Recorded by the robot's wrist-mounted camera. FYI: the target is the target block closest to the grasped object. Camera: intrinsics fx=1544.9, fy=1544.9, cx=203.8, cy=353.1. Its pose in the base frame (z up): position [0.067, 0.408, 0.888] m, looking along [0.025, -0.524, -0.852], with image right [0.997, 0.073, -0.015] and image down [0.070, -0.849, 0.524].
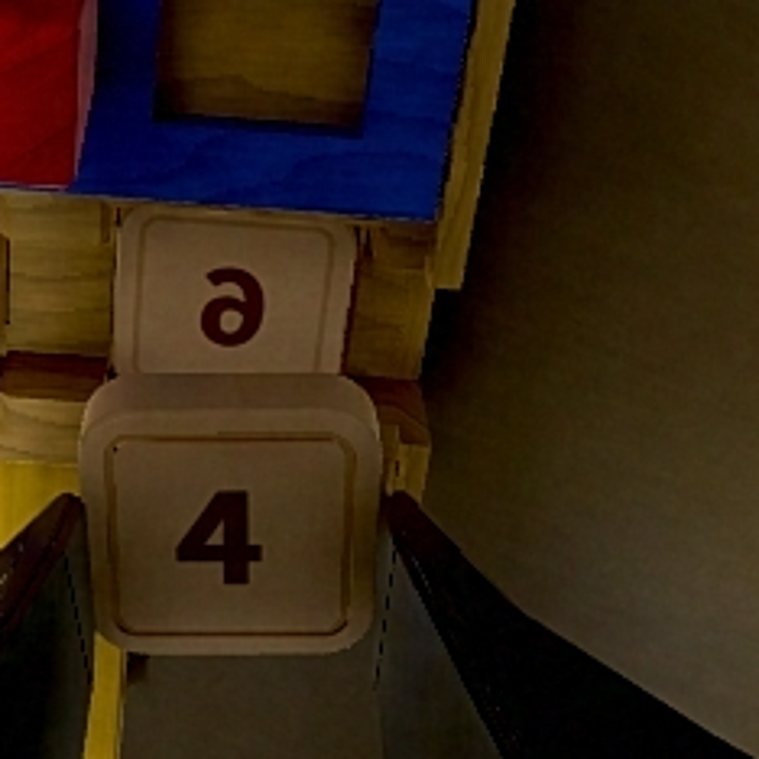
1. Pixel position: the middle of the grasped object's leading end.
(230, 495)
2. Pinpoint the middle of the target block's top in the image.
(231, 306)
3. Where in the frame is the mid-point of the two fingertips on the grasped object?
(227, 478)
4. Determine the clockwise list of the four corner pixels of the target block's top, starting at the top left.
(117, 190), (364, 208), (335, 413), (107, 397)
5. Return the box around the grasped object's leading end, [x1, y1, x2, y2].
[80, 369, 378, 610]
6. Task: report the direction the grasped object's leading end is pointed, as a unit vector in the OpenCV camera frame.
[0.02, -0.47, 0.89]
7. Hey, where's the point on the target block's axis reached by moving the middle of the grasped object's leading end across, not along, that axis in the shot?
(231, 496)
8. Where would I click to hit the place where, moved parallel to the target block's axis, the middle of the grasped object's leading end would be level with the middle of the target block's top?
(230, 305)
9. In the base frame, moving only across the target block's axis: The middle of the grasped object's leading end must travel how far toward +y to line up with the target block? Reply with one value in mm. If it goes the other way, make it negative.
-0.1
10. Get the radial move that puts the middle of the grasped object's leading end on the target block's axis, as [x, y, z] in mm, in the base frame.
[0.0, -0.1, 0.0]
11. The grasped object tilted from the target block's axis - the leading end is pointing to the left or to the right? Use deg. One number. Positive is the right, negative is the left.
0
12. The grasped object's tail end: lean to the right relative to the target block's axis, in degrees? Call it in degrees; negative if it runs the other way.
0
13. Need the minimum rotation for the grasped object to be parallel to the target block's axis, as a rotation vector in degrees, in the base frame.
[4, 1, 0]
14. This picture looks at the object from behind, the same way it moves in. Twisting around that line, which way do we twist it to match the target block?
Clockwise.
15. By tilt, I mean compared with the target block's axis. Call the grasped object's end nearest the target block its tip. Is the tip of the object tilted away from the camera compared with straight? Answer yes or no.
yes
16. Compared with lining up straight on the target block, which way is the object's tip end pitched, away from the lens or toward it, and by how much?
Away from the lens, 4°
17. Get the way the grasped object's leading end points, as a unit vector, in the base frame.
[0.01, -0.07, -1.00]
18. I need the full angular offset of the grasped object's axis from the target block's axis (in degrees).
4°
